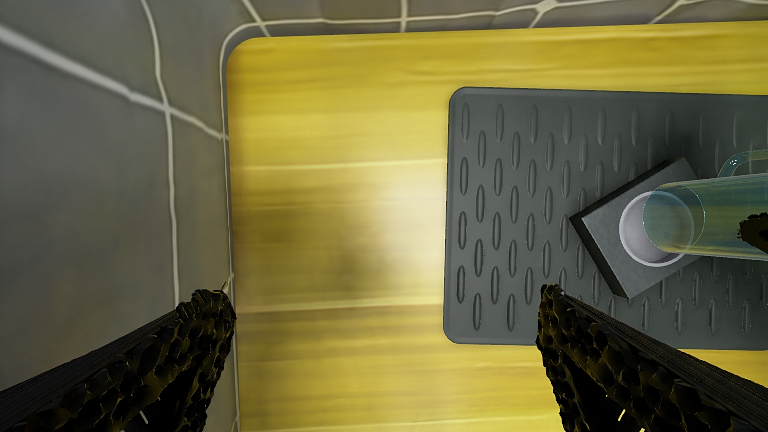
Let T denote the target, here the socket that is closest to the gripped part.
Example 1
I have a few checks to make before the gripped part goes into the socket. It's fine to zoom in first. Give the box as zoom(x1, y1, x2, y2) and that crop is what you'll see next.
zoom(538, 100, 768, 330)
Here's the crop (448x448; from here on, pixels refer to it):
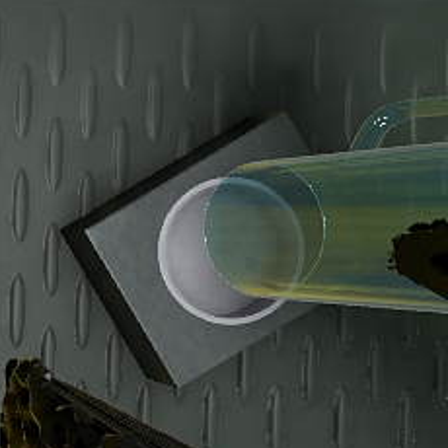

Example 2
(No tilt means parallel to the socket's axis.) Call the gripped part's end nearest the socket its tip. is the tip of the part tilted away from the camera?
no

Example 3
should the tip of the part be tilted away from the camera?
yes

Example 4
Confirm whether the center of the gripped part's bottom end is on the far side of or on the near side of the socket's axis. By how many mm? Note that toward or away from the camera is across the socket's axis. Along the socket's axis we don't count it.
Far side, 12 mm

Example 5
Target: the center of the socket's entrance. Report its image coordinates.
(231, 250)

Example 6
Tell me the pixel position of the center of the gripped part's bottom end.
(264, 229)

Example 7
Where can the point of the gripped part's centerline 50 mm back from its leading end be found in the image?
(365, 228)

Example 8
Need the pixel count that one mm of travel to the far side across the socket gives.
1.8

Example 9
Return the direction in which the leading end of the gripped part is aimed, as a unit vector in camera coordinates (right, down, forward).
[-0.11, 0.01, 0.99]

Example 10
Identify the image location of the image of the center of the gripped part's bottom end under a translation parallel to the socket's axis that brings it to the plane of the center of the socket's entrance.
(253, 229)
